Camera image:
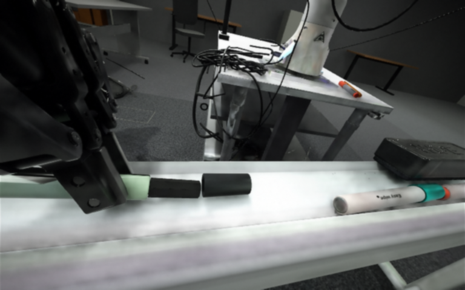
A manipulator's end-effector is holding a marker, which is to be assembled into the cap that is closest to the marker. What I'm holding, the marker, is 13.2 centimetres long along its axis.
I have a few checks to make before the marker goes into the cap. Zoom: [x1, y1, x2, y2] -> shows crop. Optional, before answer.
[120, 140, 220, 240]
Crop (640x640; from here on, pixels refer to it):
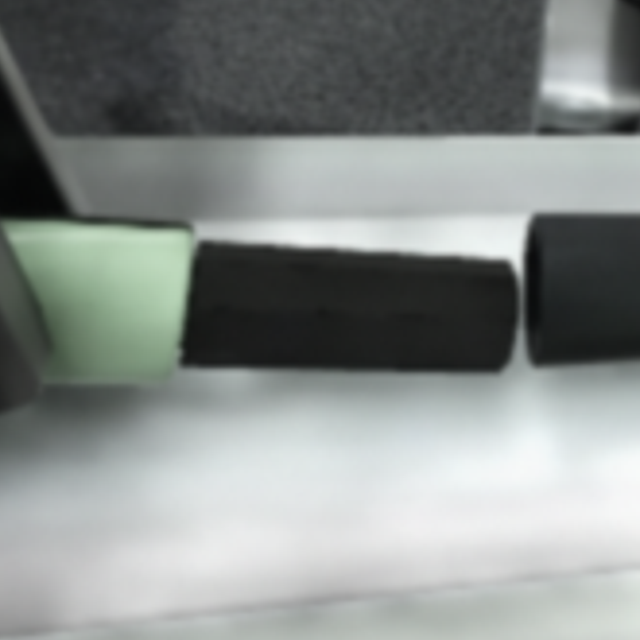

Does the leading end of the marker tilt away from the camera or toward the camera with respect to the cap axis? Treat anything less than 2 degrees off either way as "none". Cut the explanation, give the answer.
away

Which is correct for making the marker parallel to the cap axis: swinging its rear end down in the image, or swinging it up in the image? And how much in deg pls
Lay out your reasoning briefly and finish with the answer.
Leading end at (503, 316)
30 mm back along its center line: (246, 305)
If it were straight, that would be at (244, 326)
The difference has a component of 21.1 px up in the image
At about 8.94 px/mm, that's 21.1 / 8.94 = 2.4 mm
Its rear end leans asin(2.4 / 30) = 5° that way, so its leading end points down in the image
Answer: 5 degrees down

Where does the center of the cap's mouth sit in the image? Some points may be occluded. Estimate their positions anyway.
(531, 289)

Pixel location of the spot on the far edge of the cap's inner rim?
(523, 290)

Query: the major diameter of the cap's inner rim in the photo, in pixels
124

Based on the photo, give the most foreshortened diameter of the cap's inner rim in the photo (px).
15

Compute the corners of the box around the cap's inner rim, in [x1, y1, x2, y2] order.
[523, 228, 539, 351]

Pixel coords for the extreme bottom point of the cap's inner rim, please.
(531, 353)

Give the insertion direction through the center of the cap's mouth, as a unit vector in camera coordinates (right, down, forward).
[0.96, 0.03, 0.28]

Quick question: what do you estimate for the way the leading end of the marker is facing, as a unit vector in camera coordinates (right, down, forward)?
[0.89, 0.14, 0.43]

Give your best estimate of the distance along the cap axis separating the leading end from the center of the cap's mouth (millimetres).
3.3

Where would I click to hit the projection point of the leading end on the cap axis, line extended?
(504, 290)
